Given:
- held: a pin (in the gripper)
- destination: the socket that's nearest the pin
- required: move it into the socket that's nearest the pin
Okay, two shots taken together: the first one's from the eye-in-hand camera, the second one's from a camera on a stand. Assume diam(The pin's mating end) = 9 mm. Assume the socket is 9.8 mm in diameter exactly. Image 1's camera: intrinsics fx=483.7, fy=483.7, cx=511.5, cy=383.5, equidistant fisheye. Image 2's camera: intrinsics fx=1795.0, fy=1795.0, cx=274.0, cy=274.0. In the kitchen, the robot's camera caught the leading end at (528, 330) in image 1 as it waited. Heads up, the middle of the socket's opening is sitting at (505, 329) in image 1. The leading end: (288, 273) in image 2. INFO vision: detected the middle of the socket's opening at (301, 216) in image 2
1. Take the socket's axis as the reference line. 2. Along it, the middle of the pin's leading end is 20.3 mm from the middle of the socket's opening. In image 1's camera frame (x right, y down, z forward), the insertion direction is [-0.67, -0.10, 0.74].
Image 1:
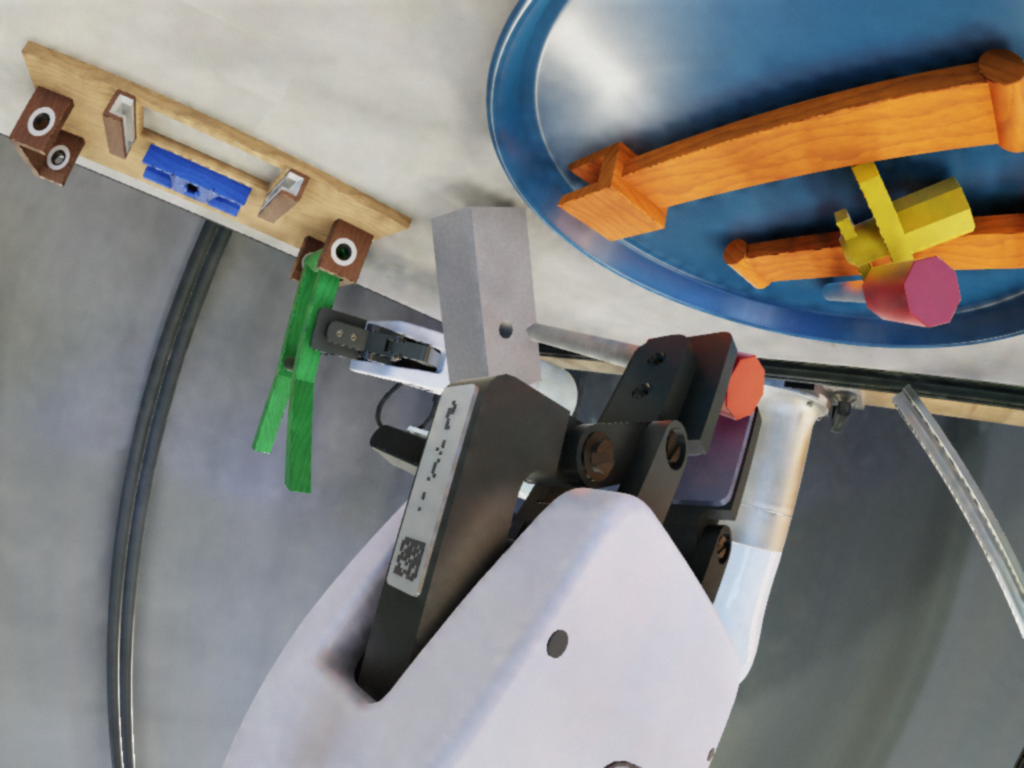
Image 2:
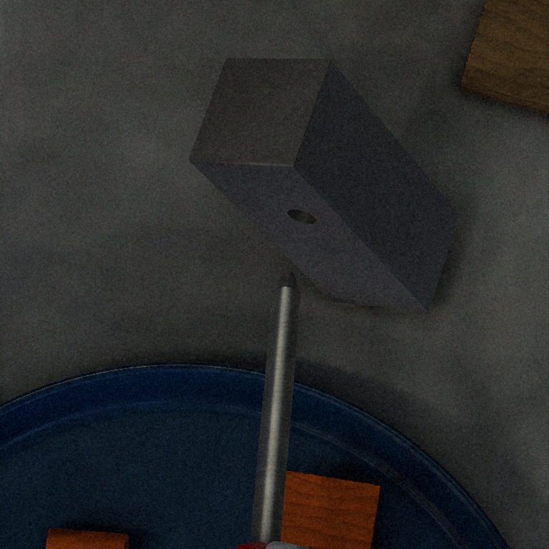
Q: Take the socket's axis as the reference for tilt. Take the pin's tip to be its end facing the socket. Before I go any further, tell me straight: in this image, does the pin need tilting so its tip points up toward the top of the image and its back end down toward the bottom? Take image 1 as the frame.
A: No
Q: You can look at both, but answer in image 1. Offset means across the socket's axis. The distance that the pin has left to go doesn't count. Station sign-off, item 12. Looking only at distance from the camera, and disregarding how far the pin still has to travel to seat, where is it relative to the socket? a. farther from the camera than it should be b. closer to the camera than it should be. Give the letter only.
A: b
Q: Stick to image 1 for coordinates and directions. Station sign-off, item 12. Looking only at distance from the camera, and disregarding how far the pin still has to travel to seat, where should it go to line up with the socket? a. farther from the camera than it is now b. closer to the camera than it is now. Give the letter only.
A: a
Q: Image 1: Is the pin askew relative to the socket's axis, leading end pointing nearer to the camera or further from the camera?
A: further
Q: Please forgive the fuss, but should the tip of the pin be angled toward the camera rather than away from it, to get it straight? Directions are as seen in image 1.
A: Yes
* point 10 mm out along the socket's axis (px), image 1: (518, 330)
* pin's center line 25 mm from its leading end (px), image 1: (553, 336)
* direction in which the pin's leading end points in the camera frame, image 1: [-0.43, -0.21, 0.88]
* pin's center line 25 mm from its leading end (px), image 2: (282, 341)
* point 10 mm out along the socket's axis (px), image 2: (292, 244)
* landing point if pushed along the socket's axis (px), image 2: (307, 217)
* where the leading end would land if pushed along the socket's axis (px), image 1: (502, 329)
